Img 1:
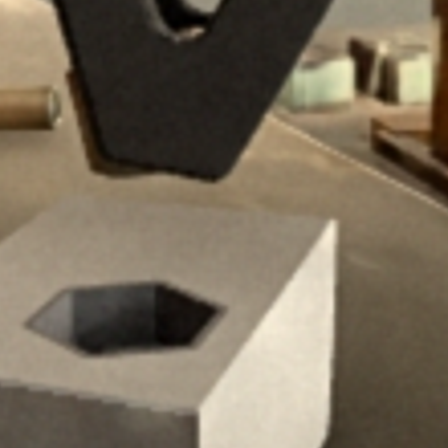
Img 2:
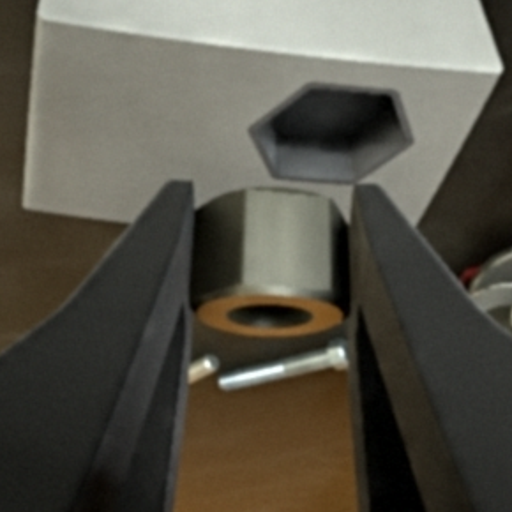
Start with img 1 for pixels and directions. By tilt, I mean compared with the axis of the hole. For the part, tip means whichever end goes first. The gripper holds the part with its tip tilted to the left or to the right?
The tip is tilted to the right.

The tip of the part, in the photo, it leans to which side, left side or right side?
right

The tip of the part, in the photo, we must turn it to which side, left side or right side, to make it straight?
left

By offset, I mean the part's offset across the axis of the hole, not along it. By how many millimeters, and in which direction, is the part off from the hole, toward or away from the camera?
8.6 mm away from the camera

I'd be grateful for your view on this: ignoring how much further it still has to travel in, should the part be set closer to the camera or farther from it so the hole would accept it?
closer

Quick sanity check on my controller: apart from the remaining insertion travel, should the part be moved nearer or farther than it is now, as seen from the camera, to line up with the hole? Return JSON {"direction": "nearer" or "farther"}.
{"direction": "nearer"}

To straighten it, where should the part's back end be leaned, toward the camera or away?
It should be leaned toward the camera.

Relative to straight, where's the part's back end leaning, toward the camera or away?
It's leaning away from the camera.

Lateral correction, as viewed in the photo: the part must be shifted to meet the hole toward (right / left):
Left

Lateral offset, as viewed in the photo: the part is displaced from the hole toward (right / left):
Right
